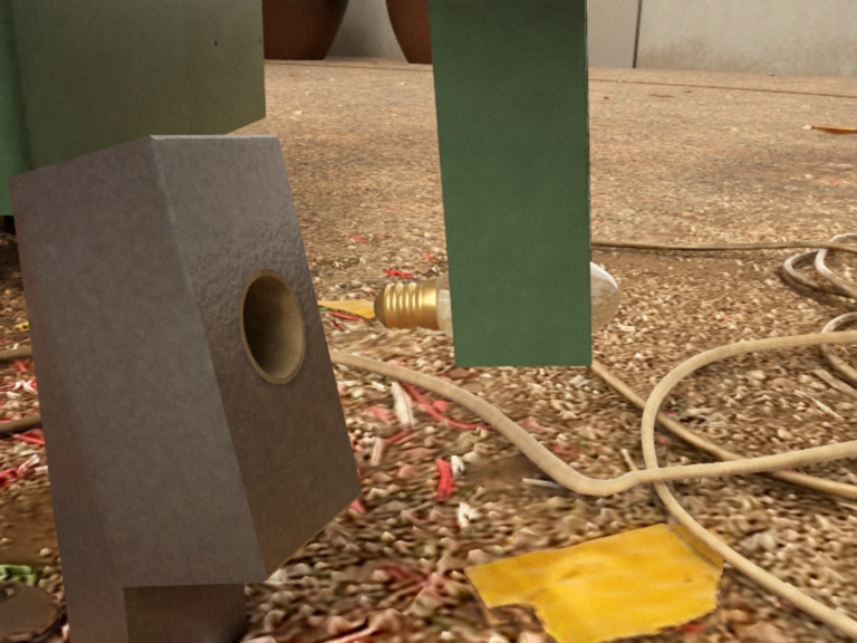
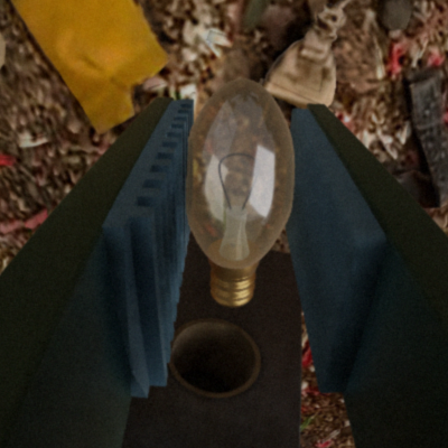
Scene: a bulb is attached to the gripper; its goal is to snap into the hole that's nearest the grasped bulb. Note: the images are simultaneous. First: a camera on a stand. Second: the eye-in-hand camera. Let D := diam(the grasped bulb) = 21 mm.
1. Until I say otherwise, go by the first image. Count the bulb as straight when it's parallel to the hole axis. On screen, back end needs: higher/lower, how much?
Higher, 7°
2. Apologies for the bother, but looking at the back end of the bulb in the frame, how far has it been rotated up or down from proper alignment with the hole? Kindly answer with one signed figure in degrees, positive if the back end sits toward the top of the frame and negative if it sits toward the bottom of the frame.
-7°
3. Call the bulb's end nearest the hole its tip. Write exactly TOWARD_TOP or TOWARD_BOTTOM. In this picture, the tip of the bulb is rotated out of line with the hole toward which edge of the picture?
TOWARD_TOP
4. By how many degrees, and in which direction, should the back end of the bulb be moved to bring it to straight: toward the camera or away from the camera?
10°, toward the camera
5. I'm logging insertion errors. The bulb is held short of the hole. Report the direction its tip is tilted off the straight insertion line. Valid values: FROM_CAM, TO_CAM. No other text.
TO_CAM
